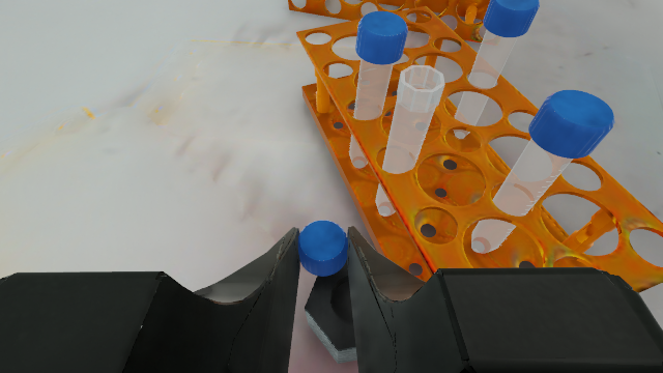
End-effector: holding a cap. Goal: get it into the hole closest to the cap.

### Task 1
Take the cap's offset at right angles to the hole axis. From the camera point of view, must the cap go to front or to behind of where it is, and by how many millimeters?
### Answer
To front, 14.9 mm
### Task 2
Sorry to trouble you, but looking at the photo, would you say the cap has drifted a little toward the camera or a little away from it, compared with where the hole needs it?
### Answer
away
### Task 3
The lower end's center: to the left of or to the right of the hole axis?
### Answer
left
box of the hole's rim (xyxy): [330, 274, 380, 324]
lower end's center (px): (323, 253)
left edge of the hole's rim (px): (330, 297)
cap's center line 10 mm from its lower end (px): (322, 242)
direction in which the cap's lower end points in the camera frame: [0.01, 0.59, 0.80]
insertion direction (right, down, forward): [0.01, 0.60, 0.80]
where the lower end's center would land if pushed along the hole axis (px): (324, 266)
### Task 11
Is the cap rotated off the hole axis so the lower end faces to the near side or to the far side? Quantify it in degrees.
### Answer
0°
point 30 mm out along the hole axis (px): (358, 271)
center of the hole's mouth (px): (355, 298)
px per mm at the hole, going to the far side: 2.2
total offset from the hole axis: 2.07 cm
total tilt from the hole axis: 0°
